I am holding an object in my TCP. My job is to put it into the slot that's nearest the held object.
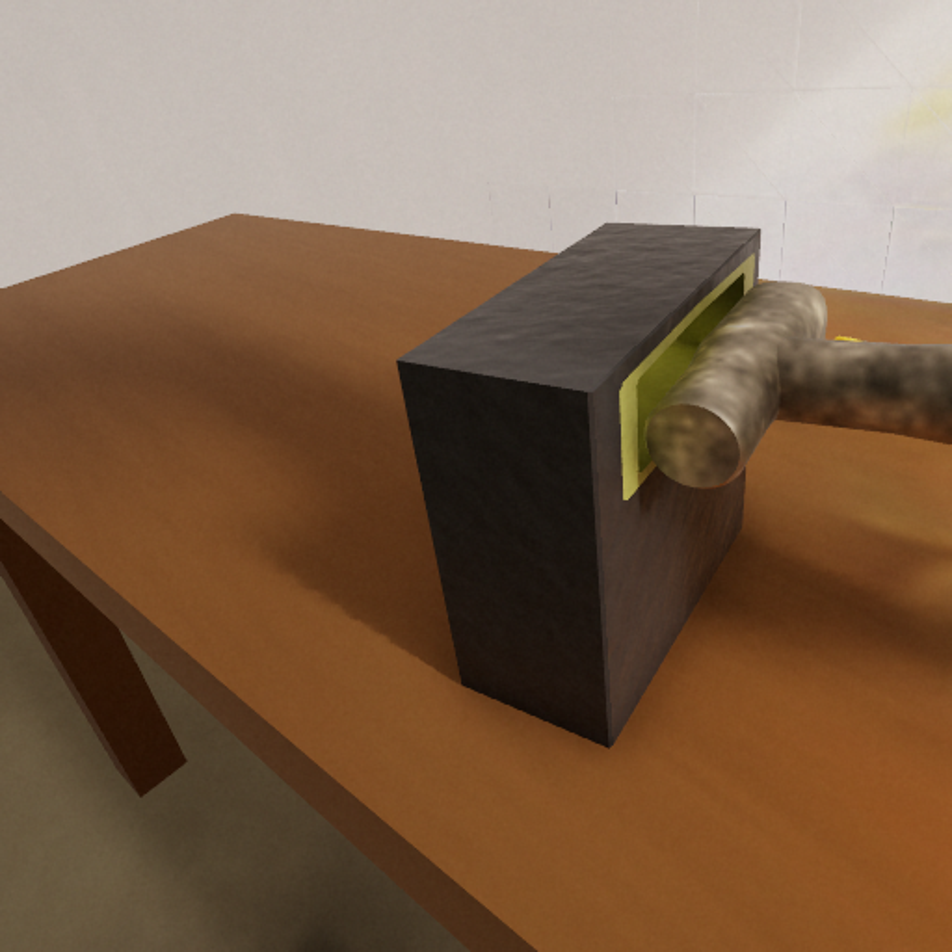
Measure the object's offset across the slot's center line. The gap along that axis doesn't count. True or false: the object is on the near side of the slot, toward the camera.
True

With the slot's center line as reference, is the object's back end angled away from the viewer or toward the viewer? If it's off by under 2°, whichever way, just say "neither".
neither

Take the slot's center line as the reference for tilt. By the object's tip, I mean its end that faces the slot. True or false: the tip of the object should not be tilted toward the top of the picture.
False

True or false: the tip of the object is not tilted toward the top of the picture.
True

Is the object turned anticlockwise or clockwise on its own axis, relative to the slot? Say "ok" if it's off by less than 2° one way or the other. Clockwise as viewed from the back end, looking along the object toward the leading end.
ok

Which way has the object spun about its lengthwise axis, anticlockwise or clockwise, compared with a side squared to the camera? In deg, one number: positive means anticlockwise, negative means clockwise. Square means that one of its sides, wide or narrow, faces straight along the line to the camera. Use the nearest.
27
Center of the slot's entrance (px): [696, 363]
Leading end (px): [694, 371]
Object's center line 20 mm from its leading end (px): [789, 379]
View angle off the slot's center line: 72°
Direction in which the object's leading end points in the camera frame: [-0.82, -0.16, 0.55]

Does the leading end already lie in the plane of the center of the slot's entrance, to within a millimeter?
Yes
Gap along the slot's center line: 0.7 mm
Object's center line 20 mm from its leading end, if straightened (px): [788, 384]
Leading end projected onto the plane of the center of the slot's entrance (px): [691, 370]
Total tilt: 3°
